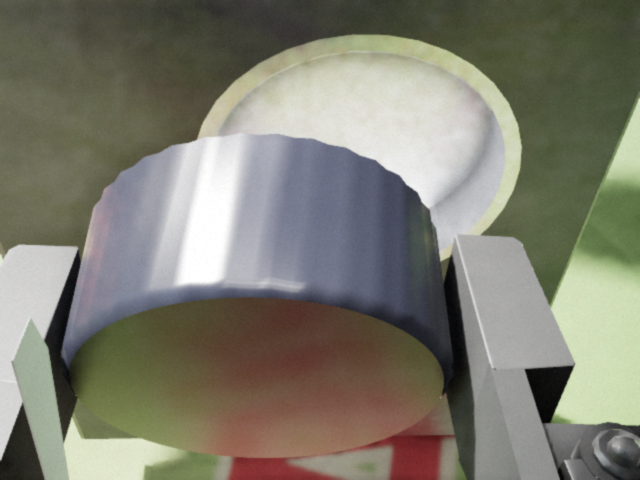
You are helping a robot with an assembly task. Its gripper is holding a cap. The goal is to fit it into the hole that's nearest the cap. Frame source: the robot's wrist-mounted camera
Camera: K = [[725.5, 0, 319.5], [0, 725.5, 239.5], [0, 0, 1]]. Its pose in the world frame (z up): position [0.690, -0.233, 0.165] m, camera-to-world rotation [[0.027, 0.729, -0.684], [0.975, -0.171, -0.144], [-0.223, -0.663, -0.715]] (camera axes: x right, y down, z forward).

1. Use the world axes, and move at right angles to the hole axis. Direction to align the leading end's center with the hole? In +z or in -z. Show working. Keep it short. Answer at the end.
Move right ≈ 12.6 mm, along [0.00, 0.98, -0.20]
Move away from the camera ≈ 12.1 mm, along [0.00, -0.20, -0.98]
z: 12.6 × -0.2 + 12.1 × -0.98 = -14.4 mm
Answer: -z

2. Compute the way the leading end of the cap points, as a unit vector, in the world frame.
[-0.99, 0.04, 0.11]

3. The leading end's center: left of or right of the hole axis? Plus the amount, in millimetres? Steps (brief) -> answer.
Leading end at (265, 253), hole at (356, 178)
Gap along the axis ≈ 26.0 mm
Pushed straight in, it lands at (269, 118)
Its miss has a component of 84.6 px left
Scale that way ≈ 6.71 px/mm
Offset = 84.6 / 6.71 = 12.6 mm
Answer: left, 12.6 mm

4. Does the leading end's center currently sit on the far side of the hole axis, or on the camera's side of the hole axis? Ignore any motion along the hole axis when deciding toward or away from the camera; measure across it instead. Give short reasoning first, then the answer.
Leading end at (265, 253), hole at (356, 178)
Gap along the axis ≈ 26.0 mm
Pushed straight in, it lands at (269, 118)
Its miss has a component of 63.1 px towards the camera
Scale that way ≈ 5.2 px/mm
Offset = 63.1 / 5.2 = 12.1 mm
Answer: camera's side

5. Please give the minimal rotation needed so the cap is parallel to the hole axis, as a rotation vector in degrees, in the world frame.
[0, -7, 2]

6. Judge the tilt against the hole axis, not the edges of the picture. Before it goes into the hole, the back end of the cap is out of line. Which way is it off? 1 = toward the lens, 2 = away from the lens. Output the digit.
2

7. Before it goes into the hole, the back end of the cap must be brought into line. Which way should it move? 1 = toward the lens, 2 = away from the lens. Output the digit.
1

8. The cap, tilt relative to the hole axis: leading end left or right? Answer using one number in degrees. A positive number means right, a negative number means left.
+1

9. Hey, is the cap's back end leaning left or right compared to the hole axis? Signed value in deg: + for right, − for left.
-1
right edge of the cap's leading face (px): (436, 250)
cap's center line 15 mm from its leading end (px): (260, 369)
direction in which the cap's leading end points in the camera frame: [-0.01, -0.81, 0.59]
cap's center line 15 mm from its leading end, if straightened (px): (261, 360)
